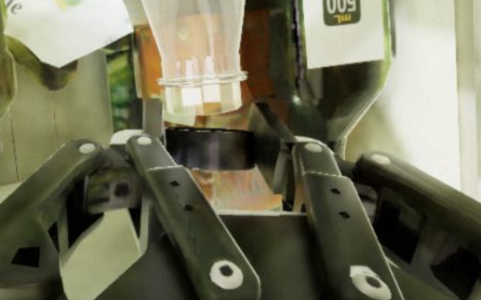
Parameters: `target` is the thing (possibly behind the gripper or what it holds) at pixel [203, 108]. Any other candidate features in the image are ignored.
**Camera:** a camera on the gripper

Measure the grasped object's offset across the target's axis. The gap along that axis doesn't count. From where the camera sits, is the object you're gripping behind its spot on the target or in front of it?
In front
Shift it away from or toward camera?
Away
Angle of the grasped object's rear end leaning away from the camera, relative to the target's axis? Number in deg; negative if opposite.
-10
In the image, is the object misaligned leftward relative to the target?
No
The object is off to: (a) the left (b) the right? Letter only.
b
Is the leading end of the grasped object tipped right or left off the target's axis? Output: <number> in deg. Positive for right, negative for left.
5
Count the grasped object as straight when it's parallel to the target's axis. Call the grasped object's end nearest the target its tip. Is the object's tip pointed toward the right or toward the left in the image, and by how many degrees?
Toward the right, 5°
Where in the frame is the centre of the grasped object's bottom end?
[207, 128]
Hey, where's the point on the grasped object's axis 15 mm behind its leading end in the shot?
[206, 164]
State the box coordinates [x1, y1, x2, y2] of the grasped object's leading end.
[162, 126, 253, 131]
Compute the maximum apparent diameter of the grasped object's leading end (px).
92 px
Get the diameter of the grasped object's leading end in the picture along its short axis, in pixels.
4 px
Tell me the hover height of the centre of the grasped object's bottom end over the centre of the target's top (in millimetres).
7 mm
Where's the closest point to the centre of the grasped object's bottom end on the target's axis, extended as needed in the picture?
[204, 123]
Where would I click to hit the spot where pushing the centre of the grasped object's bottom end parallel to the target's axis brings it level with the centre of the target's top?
[205, 113]
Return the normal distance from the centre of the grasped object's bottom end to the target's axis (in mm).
11 mm
